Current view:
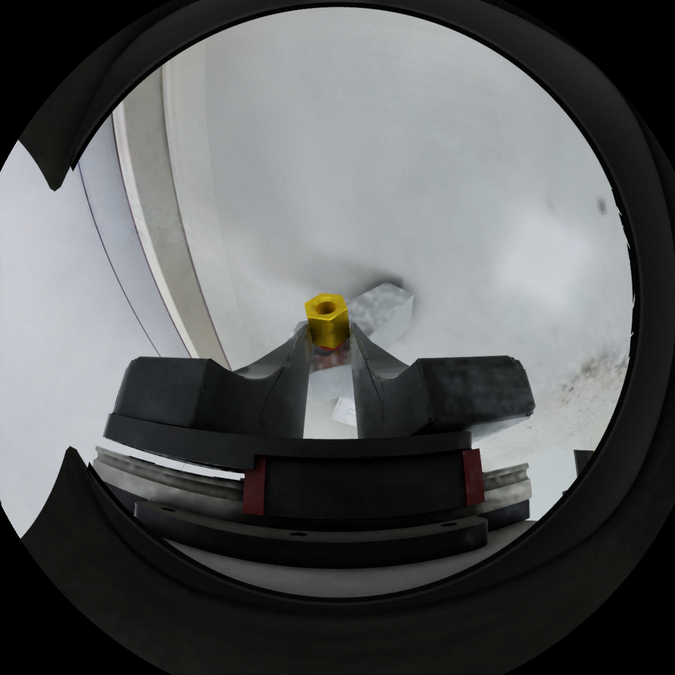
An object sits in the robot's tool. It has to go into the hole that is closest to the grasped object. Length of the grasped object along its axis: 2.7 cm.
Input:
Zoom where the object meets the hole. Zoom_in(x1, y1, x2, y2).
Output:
zoom_in(270, 270, 380, 380)
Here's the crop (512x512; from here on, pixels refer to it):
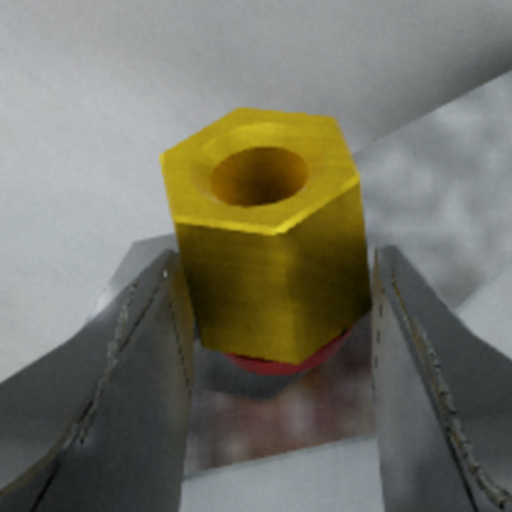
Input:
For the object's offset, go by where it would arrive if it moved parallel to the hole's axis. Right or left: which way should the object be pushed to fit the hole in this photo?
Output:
It should be pushed to the left.
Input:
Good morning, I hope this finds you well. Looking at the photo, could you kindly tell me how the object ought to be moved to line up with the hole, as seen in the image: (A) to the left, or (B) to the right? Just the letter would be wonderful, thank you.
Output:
A
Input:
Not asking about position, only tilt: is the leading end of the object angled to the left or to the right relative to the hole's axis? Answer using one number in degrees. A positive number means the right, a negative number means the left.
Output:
1
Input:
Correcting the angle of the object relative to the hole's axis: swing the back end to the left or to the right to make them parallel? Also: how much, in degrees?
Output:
right, 1°
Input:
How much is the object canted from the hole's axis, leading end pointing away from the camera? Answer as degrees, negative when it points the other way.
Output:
0
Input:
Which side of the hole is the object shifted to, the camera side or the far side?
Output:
The camera side, 3.4 mm.
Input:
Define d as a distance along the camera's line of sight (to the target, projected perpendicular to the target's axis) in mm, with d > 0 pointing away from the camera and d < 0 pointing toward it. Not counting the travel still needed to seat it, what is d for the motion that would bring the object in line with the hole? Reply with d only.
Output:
3.4
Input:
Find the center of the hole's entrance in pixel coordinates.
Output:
[246, 327]
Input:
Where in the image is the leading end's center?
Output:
[282, 324]
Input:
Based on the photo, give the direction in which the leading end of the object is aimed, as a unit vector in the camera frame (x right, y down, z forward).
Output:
[0.10, 0.70, 0.71]
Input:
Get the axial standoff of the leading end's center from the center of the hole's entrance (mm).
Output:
2.8 mm
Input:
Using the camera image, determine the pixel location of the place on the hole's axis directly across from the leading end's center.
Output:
[244, 312]
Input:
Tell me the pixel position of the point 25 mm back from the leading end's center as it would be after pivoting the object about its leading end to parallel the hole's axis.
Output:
[261, 175]
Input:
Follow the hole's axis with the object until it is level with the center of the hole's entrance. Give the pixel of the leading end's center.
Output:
[285, 339]
